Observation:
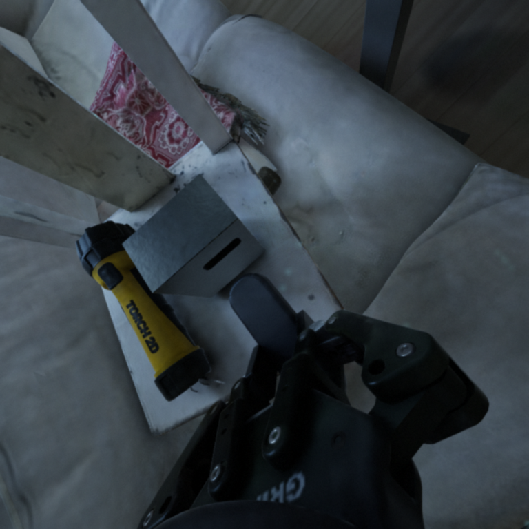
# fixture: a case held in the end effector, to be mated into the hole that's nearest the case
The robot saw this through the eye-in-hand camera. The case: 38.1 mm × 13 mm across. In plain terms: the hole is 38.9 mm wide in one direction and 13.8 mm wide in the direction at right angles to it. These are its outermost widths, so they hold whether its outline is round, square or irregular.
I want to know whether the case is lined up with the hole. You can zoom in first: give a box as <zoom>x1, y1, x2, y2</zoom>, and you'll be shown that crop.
<zoom>150, 220, 320, 390</zoom>
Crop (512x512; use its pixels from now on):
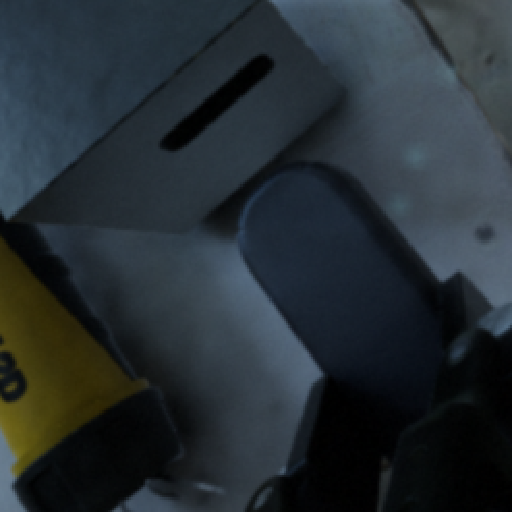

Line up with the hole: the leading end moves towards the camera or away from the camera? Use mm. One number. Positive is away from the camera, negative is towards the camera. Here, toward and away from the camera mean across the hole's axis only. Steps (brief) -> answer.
Leading end at [267, 180], hole at [217, 104]
Gap along the axis ≈ 25.0 mm
Pushed straight in, it lands at [215, 113]
Its miss has a component of 5.7 px away from the camera
Scale that way ≈ 1.5 px/mm
Offset = 5.7 / 1.5 = 3.8 mm
Final answer: -3.8

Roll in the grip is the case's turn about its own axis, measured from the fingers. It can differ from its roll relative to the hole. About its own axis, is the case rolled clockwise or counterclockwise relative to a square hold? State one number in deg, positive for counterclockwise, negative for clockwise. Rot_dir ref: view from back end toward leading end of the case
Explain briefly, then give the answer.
Across its leading end, its midline runs from [245, 202] to [289, 157]
Square in the fingers, that would run from [243, 202] to [291, 157]
So it's rolled about 5° counterclockwise
Final answer: 5

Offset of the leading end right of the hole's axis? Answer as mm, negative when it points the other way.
-2.0

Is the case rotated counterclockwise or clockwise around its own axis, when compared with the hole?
counterclockwise
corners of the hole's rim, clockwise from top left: [153, 146], [261, 50], [278, 65], [176, 154]
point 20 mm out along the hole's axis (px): [259, 158]
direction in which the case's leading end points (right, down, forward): [-0.61, -0.74, 0.26]
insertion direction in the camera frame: [-0.62, -0.74, 0.28]
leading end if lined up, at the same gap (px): [270, 172]
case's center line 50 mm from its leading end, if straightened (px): [384, 331]
